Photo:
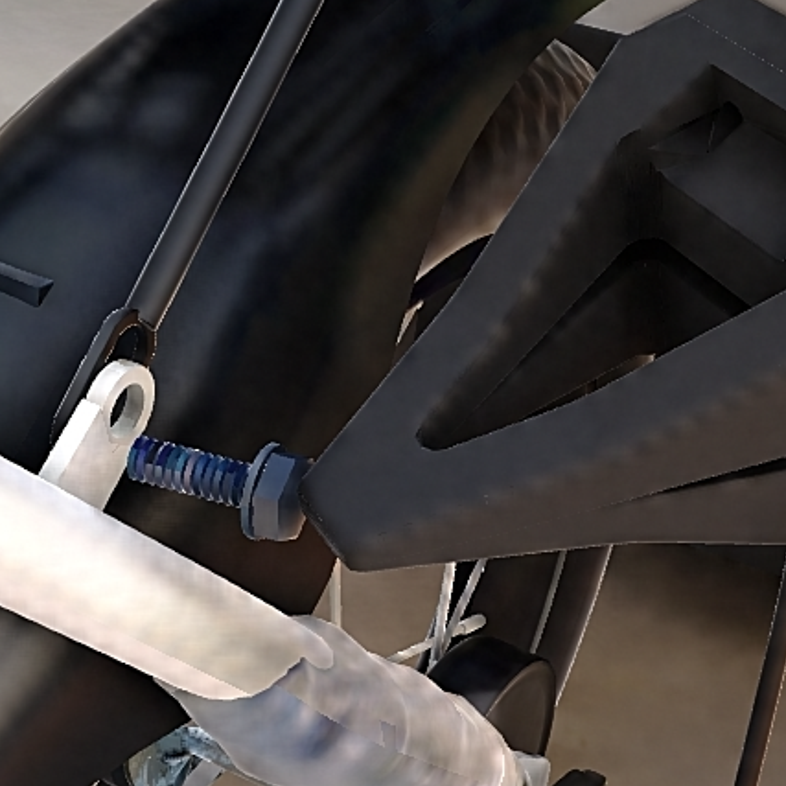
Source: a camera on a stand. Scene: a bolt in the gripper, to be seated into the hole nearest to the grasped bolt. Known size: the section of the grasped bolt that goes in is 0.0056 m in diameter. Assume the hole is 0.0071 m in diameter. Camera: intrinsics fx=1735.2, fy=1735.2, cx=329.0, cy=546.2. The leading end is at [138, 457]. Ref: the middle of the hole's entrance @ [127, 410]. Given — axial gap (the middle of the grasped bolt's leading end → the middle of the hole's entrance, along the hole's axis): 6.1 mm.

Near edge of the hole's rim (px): [113, 405]
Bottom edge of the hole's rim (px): [117, 437]
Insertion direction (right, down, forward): [-0.86, -0.34, 0.38]
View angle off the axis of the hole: 60°
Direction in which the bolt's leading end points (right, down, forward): [-0.91, -0.25, 0.32]
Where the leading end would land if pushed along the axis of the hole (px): [98, 442]
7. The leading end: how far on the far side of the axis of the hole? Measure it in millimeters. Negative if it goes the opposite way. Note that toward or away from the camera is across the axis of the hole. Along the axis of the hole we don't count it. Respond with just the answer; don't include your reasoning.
-4.0
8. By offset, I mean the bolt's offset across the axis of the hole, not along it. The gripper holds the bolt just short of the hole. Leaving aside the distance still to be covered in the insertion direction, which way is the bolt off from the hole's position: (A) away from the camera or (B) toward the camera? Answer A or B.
B
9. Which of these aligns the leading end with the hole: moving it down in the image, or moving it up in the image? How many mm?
5.0 mm up
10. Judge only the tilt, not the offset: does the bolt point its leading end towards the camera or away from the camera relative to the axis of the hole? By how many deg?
4° towards
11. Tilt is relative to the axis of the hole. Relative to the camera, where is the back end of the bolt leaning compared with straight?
Away from the camera
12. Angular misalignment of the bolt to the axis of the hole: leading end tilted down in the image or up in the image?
Down
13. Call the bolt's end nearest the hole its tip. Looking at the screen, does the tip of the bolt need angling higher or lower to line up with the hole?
Higher
